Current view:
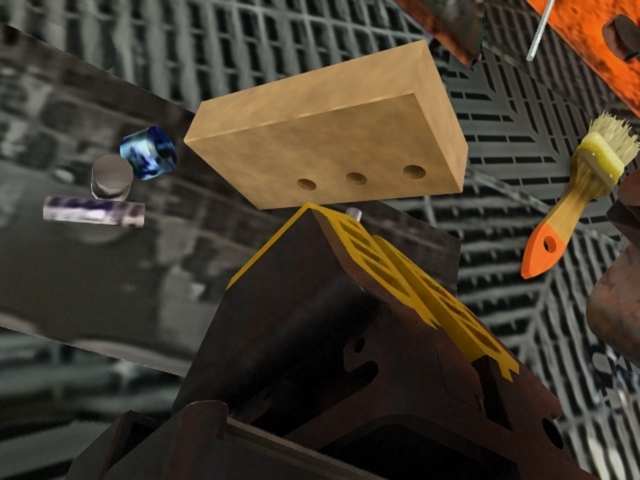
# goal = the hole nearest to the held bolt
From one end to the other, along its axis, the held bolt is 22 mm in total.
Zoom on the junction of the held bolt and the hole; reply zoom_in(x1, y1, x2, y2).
zoom_in(310, 160, 410, 260)
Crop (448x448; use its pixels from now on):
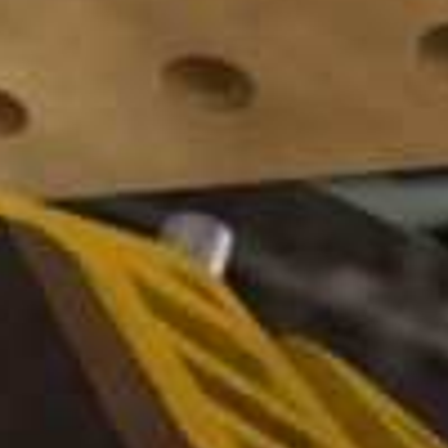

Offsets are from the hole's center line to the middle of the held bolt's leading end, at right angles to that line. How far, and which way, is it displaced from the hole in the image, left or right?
2.1 mm right

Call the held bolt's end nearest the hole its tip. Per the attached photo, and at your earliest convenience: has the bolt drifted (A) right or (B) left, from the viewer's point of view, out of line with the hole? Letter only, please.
A

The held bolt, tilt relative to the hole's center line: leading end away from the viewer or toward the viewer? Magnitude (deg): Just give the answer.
3.3 degrees away

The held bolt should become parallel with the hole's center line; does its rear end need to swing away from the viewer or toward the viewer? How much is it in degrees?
3.3 degrees away

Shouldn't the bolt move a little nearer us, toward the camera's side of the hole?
No
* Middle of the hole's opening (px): [208, 84]
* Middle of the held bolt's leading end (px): [198, 232]
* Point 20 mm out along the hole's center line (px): [151, 303]
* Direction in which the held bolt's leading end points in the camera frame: [0.29, -0.84, 0.46]

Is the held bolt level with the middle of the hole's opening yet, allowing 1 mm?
No
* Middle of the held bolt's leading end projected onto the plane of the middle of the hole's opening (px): [236, 81]
